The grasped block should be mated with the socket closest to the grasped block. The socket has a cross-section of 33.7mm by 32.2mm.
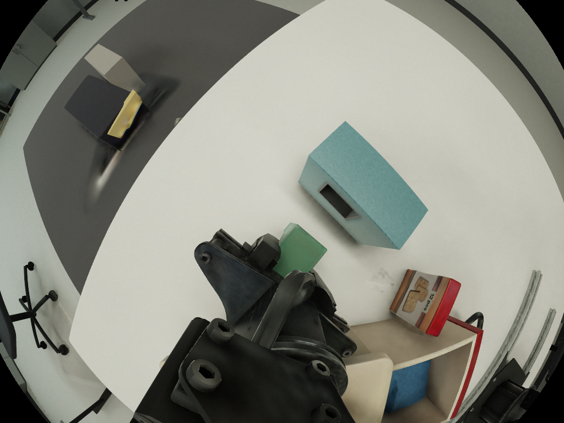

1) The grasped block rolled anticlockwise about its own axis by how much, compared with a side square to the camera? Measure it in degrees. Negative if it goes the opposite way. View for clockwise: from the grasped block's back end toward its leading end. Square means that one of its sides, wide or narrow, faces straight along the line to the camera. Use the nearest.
-14
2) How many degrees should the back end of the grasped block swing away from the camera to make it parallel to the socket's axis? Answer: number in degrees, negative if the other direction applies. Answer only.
-1
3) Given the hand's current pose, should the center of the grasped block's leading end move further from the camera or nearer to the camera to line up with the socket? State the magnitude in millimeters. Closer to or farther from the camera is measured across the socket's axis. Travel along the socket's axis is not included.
Can't tell exactly from this view: probably between 5.0 mm nearer and 8.0 mm further. I'd look again from closer, or from another side.
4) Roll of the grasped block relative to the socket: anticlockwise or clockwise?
Clockwise
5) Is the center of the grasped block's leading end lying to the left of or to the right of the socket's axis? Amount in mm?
0.8 mm right
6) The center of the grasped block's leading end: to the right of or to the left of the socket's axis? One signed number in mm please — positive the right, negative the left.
0.8
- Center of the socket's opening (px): (337, 202)
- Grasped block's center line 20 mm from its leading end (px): (291, 255)
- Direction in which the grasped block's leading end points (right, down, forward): [0.64, -0.77, 0.08]
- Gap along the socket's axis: 34.8 mm
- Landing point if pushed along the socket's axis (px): (339, 202)
